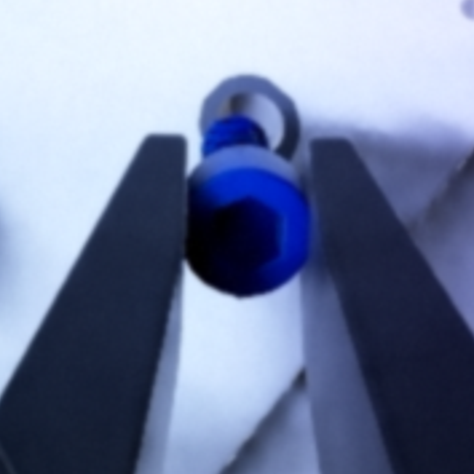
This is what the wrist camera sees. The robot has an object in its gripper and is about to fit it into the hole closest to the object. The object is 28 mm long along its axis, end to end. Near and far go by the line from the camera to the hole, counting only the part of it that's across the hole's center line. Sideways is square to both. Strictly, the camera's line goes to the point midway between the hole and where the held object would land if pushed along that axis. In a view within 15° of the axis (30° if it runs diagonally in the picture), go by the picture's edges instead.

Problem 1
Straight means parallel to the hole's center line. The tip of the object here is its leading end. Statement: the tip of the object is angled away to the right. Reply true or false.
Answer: false
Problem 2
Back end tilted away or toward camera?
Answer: toward
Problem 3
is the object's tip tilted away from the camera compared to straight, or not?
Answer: yes
